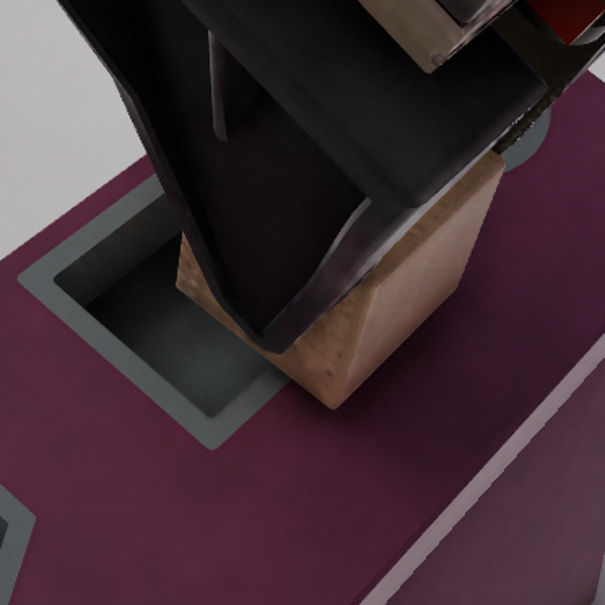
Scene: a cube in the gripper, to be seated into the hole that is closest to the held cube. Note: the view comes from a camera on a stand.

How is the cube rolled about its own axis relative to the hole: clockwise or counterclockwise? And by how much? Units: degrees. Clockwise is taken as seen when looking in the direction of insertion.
Counterclockwise, 1 degree
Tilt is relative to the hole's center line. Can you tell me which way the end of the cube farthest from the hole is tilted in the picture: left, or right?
Left
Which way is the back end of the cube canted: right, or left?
It's canted left.
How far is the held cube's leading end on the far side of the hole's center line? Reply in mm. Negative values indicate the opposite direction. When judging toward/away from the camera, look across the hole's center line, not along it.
+4.1
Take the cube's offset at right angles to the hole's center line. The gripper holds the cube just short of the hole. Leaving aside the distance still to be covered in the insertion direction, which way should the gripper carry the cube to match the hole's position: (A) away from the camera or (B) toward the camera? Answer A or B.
B
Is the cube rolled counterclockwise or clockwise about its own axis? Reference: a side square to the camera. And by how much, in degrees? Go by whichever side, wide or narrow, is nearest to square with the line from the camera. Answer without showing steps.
Clockwise, 27 degrees
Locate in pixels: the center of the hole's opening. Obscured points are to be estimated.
x=206, y=285
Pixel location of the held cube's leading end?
x=319, y=288
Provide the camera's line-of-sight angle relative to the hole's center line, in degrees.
34 degrees
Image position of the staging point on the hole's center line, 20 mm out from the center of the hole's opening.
x=225, y=204
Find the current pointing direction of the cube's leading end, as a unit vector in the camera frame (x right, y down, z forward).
[-0.19, 0.57, 0.80]
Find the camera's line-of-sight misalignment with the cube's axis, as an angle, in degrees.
36 degrees
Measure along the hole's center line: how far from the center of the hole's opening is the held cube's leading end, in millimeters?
1.6 mm
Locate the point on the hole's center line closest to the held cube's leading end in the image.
x=207, y=279
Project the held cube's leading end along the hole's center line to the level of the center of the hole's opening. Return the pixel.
x=316, y=294
